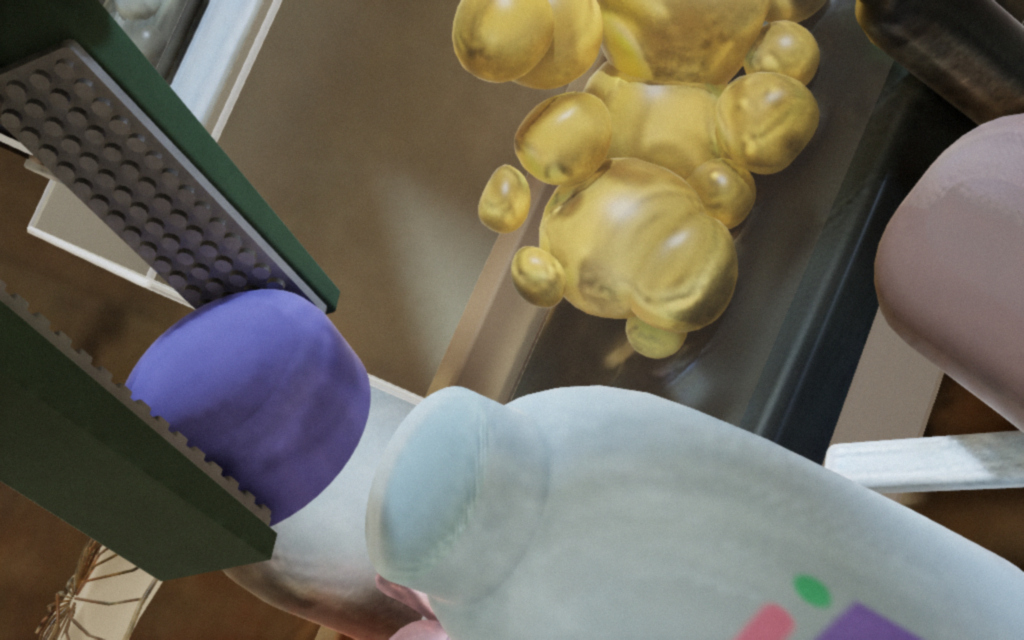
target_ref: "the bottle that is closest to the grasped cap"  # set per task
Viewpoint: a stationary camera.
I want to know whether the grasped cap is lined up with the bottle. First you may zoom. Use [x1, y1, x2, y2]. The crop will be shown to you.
[10, 70, 580, 640]
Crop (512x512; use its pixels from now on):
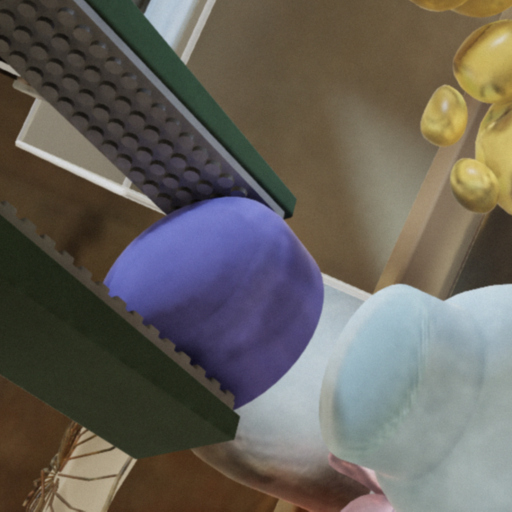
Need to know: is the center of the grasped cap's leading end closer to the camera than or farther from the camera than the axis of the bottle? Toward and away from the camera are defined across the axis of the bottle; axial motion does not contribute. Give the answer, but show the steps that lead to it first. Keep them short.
Leading end at [226, 326], bottle at [372, 370]
Gap along the axis ≈ 32.6 mm
Pushed straight on, it lands at [362, 379]
Its miss has a component of 6.3 px farther from the camera
Scale that way ≈ 2.51 px/mm
Offset = 6.3 / 2.51 = 2.5 mm
=> Farther
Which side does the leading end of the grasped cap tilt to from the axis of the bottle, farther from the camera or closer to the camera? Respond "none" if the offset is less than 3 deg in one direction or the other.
Farther
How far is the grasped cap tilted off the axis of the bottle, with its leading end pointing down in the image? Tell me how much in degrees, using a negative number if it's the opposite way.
+20
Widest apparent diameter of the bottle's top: 188 px
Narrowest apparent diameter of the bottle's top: 96 px
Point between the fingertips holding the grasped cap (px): [214, 317]
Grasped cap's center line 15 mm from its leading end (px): [185, 280]
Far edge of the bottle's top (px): [330, 354]
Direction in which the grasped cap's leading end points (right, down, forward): [0.39, 0.62, 0.68]
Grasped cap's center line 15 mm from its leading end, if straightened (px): [157, 299]
